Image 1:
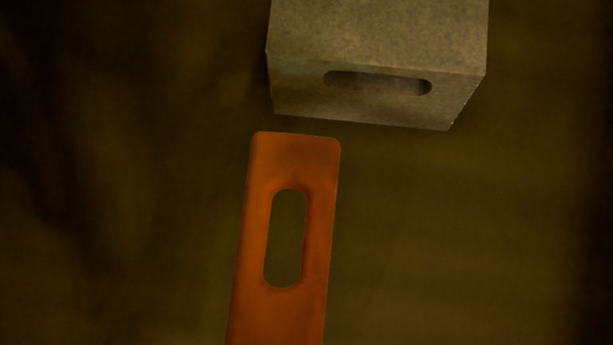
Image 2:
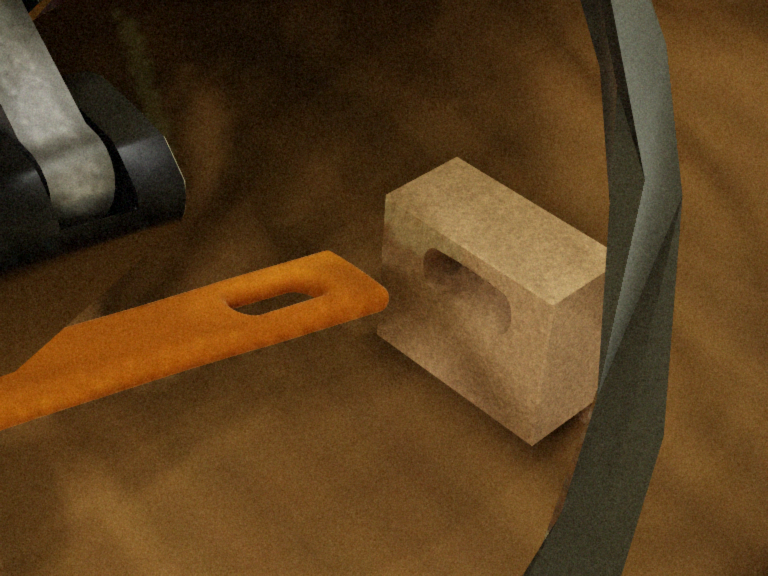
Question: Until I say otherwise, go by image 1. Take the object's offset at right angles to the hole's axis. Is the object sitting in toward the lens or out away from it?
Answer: in
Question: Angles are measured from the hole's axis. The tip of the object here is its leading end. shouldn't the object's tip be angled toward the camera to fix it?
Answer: yes
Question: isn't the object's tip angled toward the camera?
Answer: no
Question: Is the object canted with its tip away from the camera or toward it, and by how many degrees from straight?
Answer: Tip away from the camera, 16°
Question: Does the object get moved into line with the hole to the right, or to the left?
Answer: right
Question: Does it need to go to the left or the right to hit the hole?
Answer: right
